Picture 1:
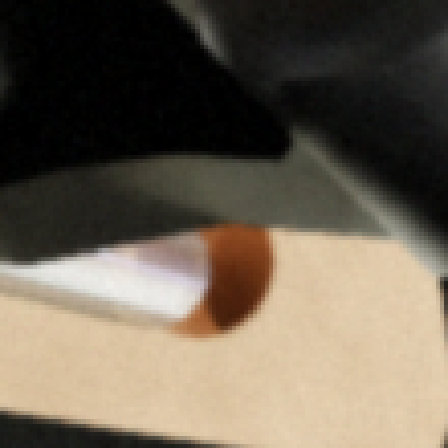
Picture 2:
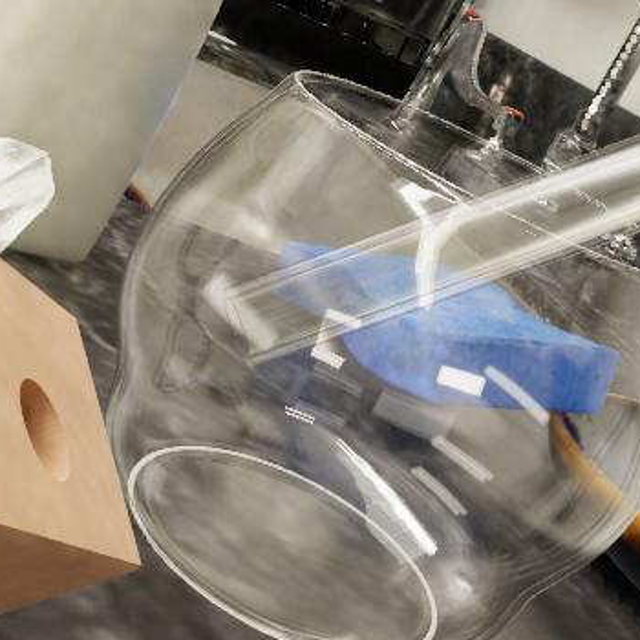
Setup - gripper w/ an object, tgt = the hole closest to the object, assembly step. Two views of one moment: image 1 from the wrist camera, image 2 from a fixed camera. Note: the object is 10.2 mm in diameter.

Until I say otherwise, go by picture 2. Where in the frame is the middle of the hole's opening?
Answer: (45, 430)

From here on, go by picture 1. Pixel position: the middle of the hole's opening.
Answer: (198, 262)

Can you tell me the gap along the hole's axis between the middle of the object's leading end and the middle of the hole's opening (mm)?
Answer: 27.7 mm

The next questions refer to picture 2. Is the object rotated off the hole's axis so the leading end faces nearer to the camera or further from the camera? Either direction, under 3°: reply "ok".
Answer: ok

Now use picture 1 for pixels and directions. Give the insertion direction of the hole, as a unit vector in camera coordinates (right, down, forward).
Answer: [0.37, 0.09, 0.93]

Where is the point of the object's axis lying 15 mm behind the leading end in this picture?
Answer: (105, 254)

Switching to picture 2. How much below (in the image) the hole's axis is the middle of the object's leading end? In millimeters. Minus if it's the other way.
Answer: -3.6

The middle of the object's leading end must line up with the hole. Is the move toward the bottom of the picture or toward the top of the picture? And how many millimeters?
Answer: down, 3.6 mm

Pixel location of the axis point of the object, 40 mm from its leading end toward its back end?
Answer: (566, 209)

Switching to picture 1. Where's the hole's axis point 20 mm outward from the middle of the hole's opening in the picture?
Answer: (143, 245)

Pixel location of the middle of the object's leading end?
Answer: (151, 268)

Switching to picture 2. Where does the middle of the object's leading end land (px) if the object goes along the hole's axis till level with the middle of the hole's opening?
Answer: (33, 404)

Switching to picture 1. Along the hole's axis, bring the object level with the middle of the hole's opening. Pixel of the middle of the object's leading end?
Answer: (227, 289)

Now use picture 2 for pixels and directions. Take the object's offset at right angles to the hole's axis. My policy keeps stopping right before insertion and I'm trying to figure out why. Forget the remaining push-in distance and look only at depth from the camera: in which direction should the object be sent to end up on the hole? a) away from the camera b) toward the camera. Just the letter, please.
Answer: a

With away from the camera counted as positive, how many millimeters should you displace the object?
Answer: 1.0 mm

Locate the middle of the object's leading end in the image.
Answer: (236, 329)

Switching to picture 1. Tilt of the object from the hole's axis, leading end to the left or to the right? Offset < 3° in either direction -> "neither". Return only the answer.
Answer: neither

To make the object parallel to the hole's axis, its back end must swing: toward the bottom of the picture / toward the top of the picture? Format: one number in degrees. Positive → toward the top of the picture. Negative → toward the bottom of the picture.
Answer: -0.4

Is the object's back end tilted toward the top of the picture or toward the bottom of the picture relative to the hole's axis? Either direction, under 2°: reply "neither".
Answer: neither
